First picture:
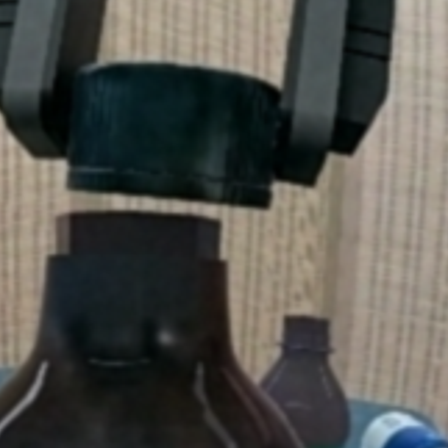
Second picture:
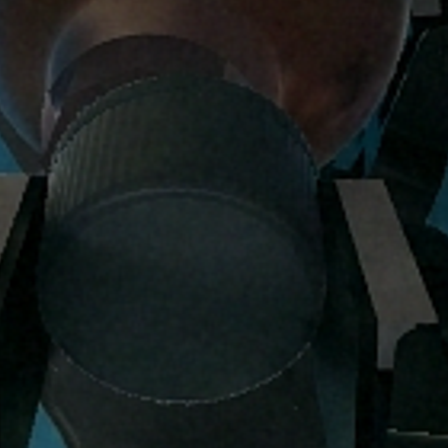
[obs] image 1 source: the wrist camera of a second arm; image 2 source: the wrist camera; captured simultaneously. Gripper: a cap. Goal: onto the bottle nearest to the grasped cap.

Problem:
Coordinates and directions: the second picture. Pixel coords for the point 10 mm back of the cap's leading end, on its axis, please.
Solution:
(182, 243)
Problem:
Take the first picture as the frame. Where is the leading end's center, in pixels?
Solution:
(168, 197)
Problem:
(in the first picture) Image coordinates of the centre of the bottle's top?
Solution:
(139, 216)
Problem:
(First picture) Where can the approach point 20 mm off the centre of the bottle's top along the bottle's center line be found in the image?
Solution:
(143, 91)
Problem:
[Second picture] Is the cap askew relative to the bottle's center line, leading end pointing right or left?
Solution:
left
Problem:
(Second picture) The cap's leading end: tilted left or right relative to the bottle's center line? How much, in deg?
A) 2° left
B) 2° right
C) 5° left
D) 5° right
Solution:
C
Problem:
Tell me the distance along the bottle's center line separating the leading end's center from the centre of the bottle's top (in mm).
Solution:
3.0
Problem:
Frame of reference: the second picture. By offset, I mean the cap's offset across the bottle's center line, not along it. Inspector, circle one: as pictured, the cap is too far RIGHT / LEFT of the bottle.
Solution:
Right
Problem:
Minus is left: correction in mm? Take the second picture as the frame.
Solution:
-4.3 mm
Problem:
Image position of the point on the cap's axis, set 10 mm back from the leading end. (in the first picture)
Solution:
(174, 133)
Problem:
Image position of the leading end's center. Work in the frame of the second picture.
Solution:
(184, 185)
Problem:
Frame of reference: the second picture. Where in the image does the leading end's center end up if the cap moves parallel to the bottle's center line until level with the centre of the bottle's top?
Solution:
(186, 171)
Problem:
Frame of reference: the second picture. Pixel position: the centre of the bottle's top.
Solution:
(149, 164)
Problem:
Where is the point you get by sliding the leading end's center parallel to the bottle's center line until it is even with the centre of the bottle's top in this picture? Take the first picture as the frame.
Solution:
(167, 216)
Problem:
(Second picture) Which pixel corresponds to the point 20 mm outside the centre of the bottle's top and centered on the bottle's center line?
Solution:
(127, 264)
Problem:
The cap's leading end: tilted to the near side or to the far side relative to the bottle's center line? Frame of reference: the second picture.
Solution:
near side
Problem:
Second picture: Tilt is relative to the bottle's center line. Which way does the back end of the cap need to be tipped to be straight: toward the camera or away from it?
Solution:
The back end needs to be tipped toward the camera.
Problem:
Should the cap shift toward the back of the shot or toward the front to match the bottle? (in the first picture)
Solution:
Toward the back
